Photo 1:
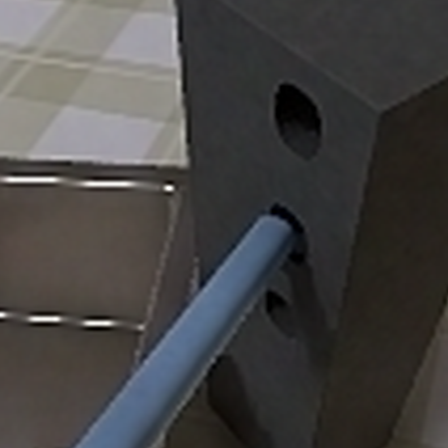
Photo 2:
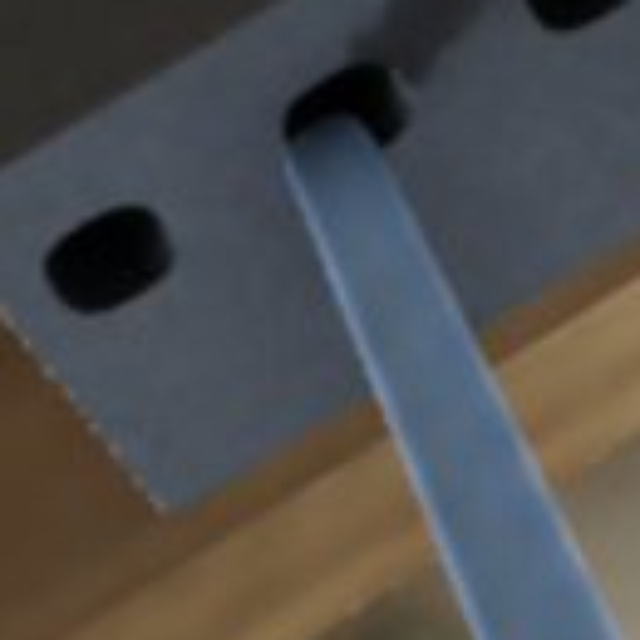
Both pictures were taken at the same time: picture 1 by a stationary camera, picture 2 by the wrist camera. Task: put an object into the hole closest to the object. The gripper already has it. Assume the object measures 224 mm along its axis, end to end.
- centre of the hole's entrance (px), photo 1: (287, 234)
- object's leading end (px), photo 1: (279, 230)
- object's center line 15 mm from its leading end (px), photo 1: (215, 314)
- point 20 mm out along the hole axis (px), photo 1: (151, 313)
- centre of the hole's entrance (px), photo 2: (347, 118)
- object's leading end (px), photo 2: (330, 153)
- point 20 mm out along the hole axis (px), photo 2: (495, 378)
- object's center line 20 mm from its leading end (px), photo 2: (403, 317)
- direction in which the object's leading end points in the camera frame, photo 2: [-0.28, -0.60, 0.75]
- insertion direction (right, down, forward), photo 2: [-0.44, -0.79, 0.42]
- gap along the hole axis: 1.6 mm
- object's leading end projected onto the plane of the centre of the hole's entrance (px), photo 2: (319, 133)
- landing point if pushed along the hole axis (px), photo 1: (289, 224)
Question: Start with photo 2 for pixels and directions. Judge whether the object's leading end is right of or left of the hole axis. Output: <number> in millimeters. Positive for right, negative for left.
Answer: -1.8
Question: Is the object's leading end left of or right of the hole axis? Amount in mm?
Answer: left, 1.8 mm
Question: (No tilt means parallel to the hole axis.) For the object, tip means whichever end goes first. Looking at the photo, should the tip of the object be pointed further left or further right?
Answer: It should be pointed further left.
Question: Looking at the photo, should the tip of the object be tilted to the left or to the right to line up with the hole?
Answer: To the left.
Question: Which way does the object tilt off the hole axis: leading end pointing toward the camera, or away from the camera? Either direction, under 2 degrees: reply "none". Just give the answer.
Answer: away
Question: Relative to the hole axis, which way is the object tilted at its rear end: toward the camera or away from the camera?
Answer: toward
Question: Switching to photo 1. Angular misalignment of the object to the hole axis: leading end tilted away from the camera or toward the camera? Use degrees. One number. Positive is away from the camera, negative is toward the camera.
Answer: +16
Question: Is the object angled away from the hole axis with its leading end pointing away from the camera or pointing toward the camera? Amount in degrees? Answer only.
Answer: away, 16 degrees
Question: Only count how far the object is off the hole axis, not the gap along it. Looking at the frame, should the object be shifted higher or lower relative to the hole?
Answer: Lower
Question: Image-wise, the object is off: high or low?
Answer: High
